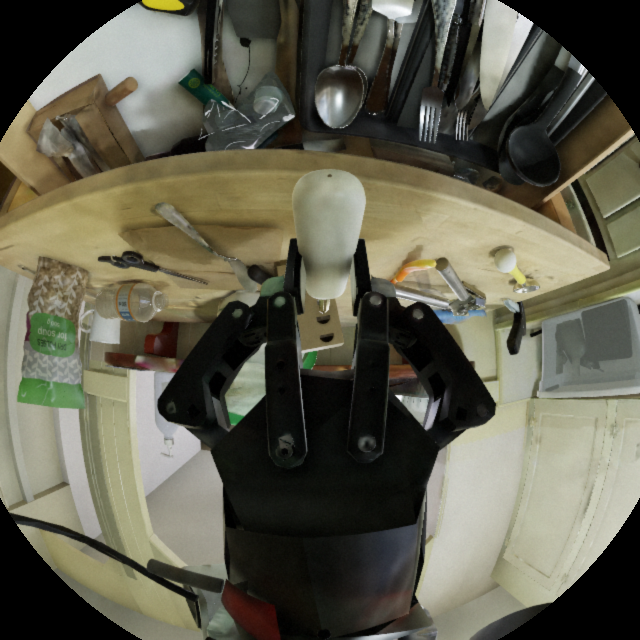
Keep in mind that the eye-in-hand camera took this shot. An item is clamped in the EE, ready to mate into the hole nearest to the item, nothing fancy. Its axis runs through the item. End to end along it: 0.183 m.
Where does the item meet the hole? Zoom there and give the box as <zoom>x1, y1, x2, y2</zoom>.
<zoom>270, 250, 370, 350</zoom>
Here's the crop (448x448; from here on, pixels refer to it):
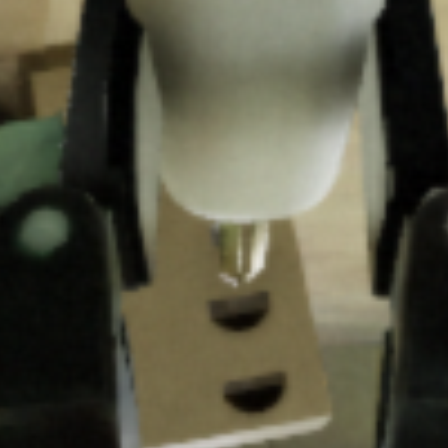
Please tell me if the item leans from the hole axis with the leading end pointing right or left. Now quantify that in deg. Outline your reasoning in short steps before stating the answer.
Leading end at (242, 282)
50 mm back along its center line: (246, 208)
If it were straight, that would be at (241, 225)
The difference has a component of 5.4 px right
At about 5.49 px/mm, that's 5.4 / 5.49 = 1.0 mm
Its tail end leans asin(1.0 / 50) = 1° that way, so its leading end points left
Answer: Left, 1°
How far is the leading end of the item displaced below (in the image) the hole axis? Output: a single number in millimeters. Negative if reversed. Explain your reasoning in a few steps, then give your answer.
Leading end at (242, 282), hole at (241, 313)
Gap along the axis ≈ 19.8 mm
Pushed straight in, it lands at (242, 299)
Its miss has a component of 14.1 px up in the image
Scale that way ≈ 4.06 px/mm
Offset = 14.1 / 4.06 = 3.5 mm
Answer: -3.5
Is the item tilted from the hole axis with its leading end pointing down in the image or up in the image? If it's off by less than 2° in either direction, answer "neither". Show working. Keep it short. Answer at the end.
Leading end at (242, 282)
50 mm back along its center line: (246, 208)
If it were straight, that would be at (241, 225)
The difference has a component of 17.1 px up in the image
At about 5.29 px/mm, that's 17.1 / 5.29 = 3.2 mm
Its tail end leans asin(3.2 / 50) = 4° that way, so its leading end points down in the image
Answer: Down
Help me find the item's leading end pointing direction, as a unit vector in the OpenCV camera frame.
[0.00, 0.24, 0.97]
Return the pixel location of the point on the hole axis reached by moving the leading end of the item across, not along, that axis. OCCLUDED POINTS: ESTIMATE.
(240, 297)
